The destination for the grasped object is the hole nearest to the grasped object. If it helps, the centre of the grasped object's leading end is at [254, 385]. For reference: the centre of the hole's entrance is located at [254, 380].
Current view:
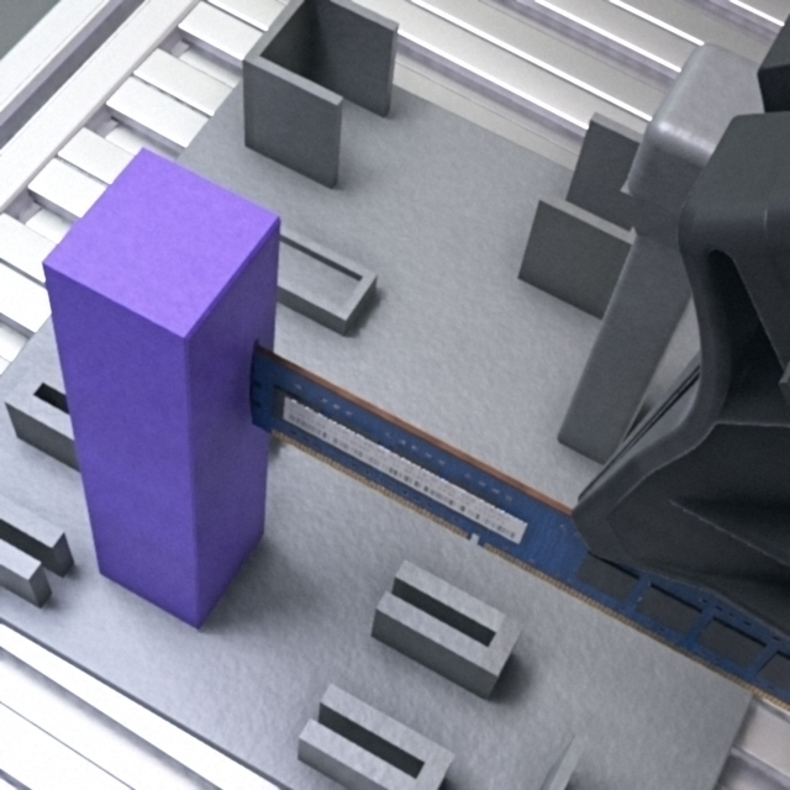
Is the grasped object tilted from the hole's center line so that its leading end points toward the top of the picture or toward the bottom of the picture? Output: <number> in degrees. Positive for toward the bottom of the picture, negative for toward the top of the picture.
0

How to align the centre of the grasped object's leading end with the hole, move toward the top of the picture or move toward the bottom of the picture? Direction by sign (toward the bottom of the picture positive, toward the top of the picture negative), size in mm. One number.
-1.1

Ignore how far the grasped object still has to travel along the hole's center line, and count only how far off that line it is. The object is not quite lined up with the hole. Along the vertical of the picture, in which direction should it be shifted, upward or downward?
Upward
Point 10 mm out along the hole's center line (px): [295, 401]
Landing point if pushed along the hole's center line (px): [249, 382]

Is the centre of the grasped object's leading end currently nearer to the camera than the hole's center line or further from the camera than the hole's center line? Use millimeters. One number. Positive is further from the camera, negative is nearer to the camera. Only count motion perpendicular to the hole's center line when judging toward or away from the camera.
-2.6

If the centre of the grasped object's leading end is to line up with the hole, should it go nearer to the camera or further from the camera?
Further
